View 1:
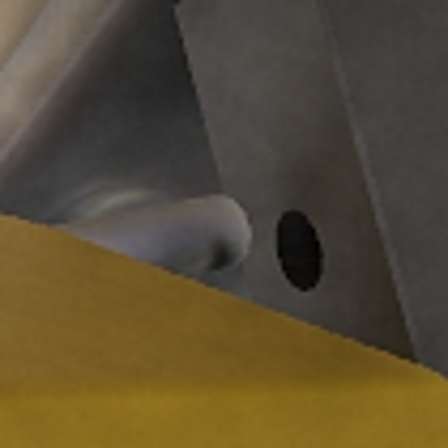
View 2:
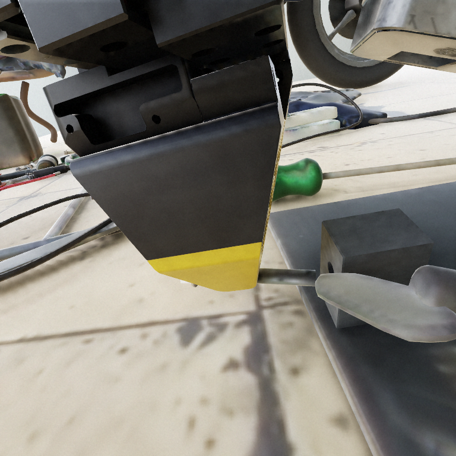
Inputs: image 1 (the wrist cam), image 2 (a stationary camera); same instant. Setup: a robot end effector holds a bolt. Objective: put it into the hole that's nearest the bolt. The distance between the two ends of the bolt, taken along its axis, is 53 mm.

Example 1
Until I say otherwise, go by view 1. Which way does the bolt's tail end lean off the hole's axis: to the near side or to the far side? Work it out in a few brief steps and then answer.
If it were straight, the bolt would be seen about 62° from end-on
It's seen about 47° from end-on
Its tail end leans 62 - 47 = 15° to the near side, so its leading end points to the far side
Answer: Near side
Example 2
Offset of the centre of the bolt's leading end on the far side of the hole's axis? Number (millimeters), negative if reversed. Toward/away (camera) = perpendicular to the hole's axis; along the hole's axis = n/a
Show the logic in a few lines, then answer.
View 1: leading end at (221, 231), hole at (298, 250)
View 2: leading end at (315, 278), hole at (330, 270)
Let g be the gap along the axis, d the offset away from view 1's camera, and s the offset downward in view 1
s ≈ -2.6 mm
In view 1 it looks 5.4 mm out along the axis: 0.86 g + 0.51 d = 5.4
In view 2 it looks 2.0 mm across the axis (down is positive): 0.78 d - 0.62 s = 2.0
Solving: g = 6.0 mm, d = 0.5 mm
Answer: 0.5
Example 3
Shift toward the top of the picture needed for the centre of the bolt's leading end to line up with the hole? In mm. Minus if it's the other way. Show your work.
Leading end at (221, 231), hole at (298, 250)
Gap along the axis ≈ 6.0 mm
Pushed straight in, it lands at (287, 218)
Its miss has a component of 33.6 px toward the top of the picture
Scale that way ≈ 12.95 px/mm
Offset = 33.6 / 12.95 = 2.6 mm
Answer: -2.6
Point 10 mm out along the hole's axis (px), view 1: (185, 274)
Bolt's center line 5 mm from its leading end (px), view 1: (173, 242)
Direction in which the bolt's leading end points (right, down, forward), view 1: [0.74, -0.08, 0.67]
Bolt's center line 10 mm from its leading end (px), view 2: (288, 277)
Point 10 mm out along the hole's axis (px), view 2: (304, 274)
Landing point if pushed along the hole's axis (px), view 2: (330, 275)
